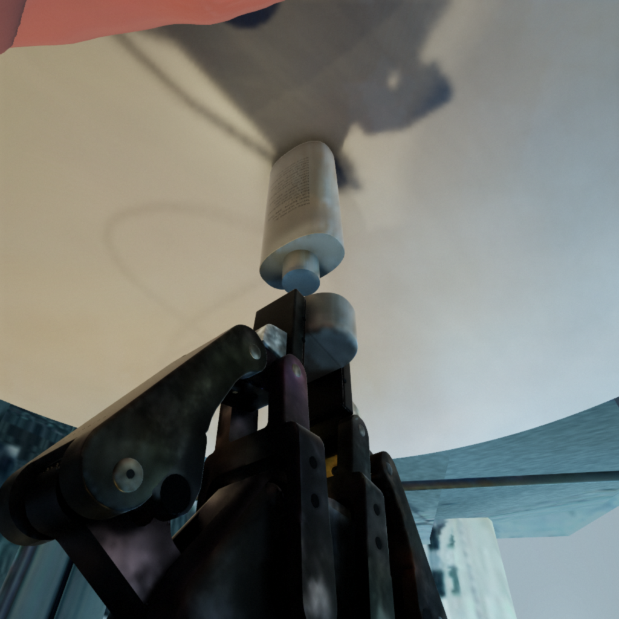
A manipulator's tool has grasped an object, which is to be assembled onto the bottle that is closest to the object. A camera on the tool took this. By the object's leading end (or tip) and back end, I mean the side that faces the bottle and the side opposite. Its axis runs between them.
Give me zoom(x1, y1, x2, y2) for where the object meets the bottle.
zoom(190, 230, 350, 390)
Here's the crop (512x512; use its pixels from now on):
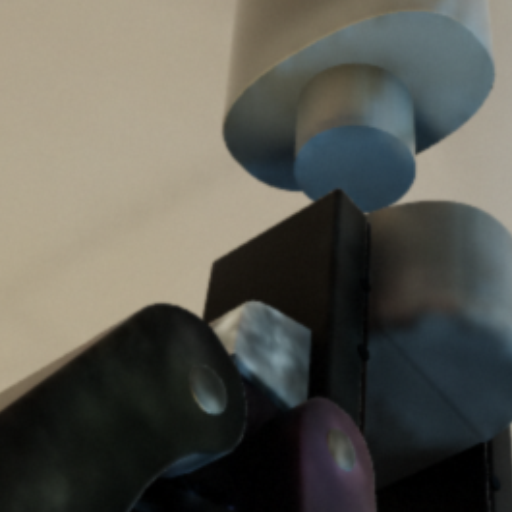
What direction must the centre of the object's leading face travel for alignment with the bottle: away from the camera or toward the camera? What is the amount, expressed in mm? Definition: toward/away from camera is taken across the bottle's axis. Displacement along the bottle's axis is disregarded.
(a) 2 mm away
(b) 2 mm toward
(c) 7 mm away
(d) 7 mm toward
b
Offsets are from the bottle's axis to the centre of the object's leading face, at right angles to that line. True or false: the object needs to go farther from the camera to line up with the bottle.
False
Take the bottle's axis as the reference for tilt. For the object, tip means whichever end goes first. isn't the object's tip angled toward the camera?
no
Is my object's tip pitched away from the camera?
Yes.
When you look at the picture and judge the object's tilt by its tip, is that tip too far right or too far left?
The tip is too far right.
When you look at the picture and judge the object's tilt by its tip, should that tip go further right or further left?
The tip should go further left.
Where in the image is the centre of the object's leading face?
[369, 305]
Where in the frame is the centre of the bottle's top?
[355, 171]
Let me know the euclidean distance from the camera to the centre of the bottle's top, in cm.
18.4 cm
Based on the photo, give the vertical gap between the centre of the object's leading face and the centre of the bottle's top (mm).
24
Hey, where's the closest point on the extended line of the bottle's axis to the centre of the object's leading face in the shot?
[354, 295]
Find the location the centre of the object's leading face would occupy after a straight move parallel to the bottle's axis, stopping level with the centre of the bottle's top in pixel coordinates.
[368, 181]
